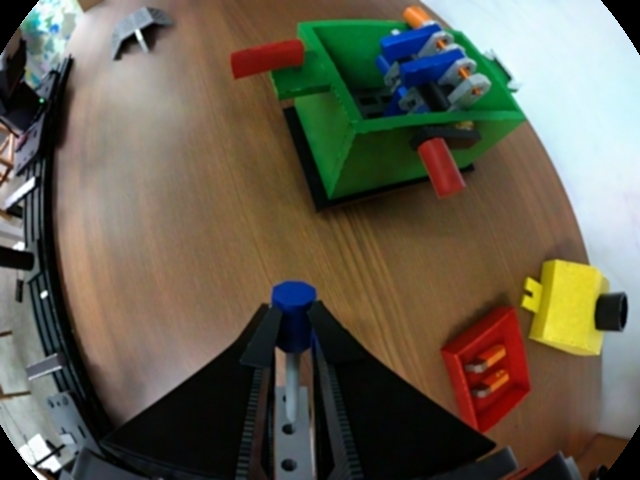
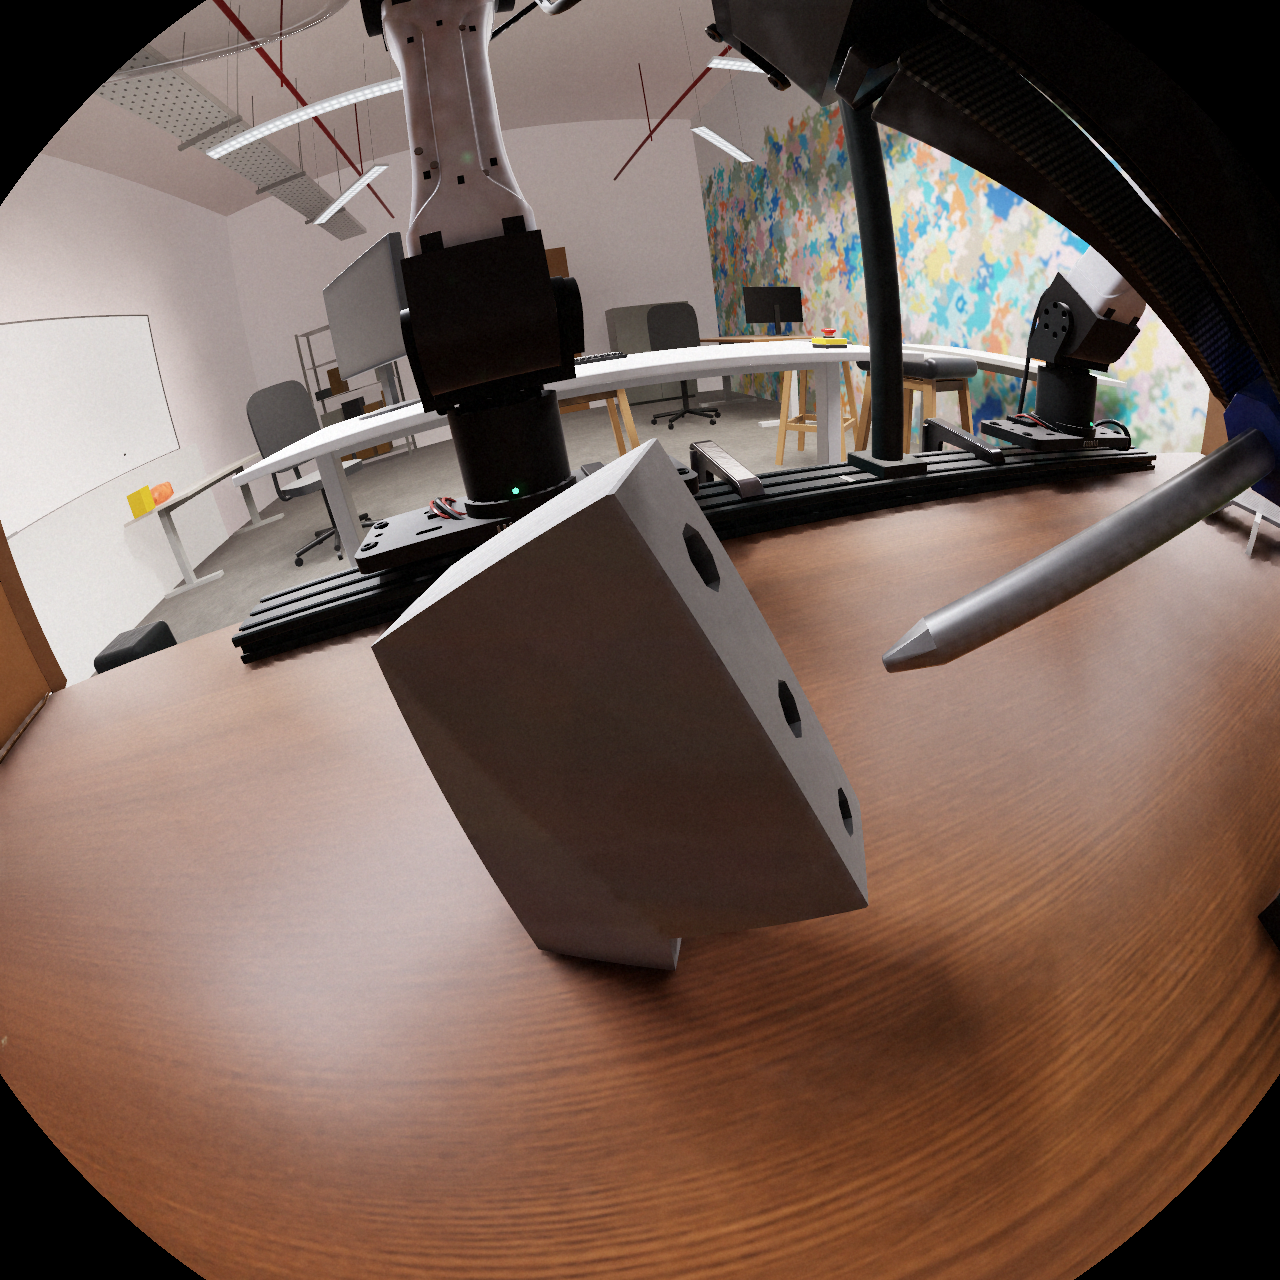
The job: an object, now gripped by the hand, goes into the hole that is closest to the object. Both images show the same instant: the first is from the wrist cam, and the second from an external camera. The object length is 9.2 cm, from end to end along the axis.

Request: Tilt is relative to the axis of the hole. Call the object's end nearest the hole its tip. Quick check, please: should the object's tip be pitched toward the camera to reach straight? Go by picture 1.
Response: Yes

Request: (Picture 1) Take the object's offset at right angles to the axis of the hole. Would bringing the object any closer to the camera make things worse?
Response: Yes

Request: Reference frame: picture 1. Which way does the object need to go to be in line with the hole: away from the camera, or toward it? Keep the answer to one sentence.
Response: It needs to go away from the camera.

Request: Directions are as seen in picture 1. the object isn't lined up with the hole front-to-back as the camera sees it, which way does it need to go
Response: back, away from the camera

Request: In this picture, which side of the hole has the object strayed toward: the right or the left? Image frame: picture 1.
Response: It has strayed toward the right.
